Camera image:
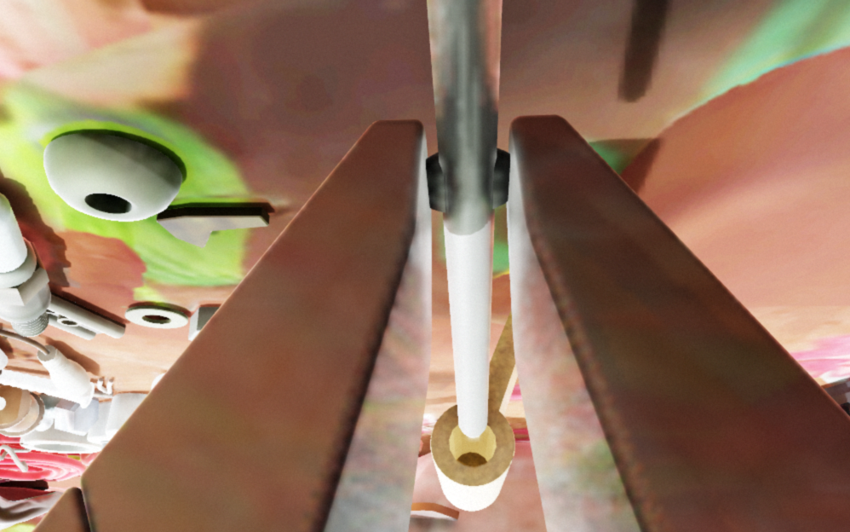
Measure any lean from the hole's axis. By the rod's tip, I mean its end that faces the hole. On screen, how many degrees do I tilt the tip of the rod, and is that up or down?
7°, up
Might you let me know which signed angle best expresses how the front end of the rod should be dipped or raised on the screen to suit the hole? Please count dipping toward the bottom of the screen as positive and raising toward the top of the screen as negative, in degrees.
-7°
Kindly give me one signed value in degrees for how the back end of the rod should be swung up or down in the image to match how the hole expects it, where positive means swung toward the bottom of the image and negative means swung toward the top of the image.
+7°
